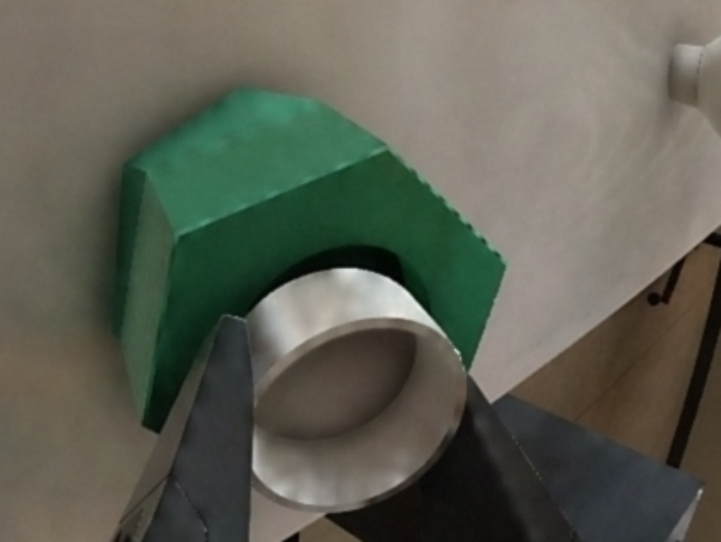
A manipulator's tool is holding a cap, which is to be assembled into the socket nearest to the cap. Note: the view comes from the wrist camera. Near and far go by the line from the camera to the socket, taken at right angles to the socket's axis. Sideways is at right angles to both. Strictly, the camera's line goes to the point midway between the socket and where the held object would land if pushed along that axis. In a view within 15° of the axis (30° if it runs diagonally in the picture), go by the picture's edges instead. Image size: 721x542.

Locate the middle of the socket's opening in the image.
(334, 345)
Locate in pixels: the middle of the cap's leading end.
(323, 358)
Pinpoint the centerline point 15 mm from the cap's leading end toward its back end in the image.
(346, 408)
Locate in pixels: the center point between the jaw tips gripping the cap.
(353, 354)
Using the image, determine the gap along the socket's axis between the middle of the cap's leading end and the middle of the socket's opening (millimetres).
4 mm
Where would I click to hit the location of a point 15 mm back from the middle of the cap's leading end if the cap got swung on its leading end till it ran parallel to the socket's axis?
(355, 406)
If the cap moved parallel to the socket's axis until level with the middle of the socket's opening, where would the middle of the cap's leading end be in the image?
(316, 347)
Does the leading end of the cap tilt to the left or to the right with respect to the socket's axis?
right
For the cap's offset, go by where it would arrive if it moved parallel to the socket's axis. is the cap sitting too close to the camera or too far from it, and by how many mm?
too close to the camera, 2 mm
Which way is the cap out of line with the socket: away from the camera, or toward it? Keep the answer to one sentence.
It is out of line toward the camera.
